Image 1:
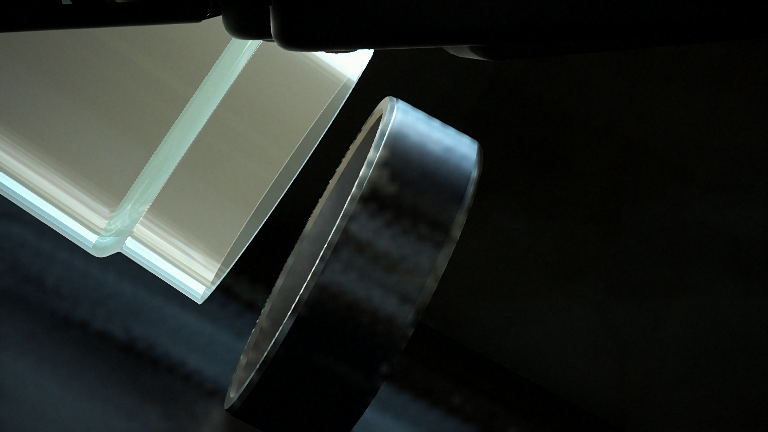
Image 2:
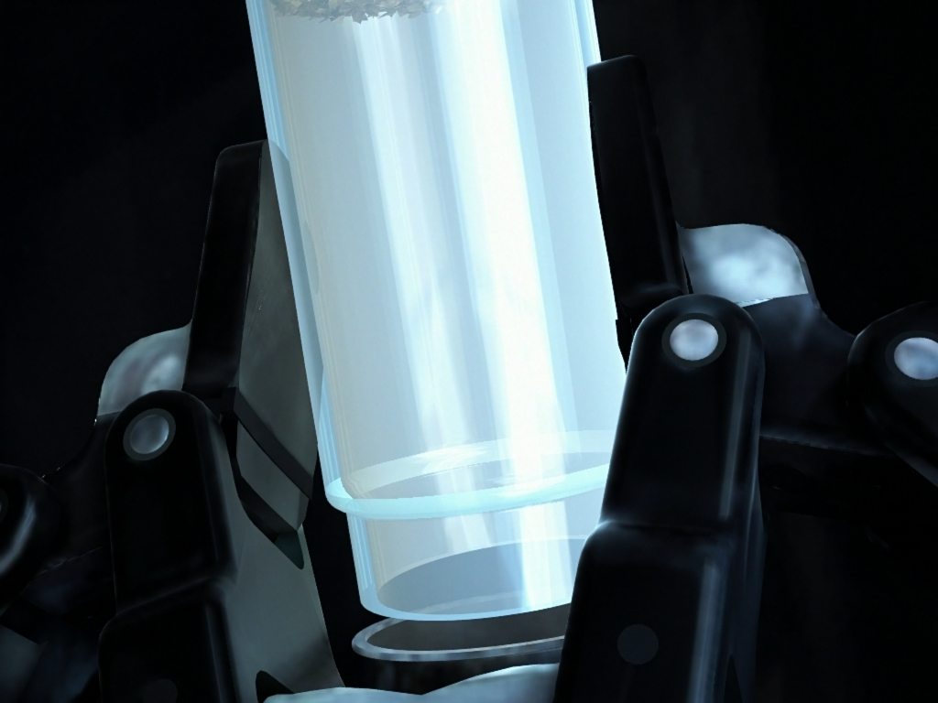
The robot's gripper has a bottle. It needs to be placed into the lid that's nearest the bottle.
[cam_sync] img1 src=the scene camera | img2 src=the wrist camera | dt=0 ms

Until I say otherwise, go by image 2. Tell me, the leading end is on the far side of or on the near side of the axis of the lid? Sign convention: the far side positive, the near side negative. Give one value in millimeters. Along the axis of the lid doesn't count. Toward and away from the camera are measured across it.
-7.2
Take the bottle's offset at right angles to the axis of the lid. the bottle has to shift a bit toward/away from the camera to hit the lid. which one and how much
away, 7.2 mm
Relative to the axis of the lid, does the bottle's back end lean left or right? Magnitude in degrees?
1° left
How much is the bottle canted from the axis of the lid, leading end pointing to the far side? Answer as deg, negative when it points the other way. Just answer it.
6
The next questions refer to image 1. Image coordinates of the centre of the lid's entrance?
[306, 252]
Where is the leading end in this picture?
[286, 176]
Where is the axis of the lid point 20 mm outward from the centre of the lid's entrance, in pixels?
[163, 176]
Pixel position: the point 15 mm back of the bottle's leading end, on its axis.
[186, 107]
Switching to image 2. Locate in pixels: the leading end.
[508, 574]
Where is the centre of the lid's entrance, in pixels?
[513, 615]
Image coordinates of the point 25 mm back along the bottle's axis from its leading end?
[477, 383]
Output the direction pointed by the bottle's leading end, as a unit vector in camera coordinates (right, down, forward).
[0.16, 0.99, 0.04]
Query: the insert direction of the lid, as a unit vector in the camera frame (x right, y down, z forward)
[0.14, 0.99, -0.07]
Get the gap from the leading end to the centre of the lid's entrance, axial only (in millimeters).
6.6
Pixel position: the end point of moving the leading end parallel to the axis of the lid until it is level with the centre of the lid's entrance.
[515, 625]
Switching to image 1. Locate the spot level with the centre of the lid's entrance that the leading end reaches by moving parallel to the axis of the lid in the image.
[333, 200]
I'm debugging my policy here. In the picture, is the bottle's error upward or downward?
Upward
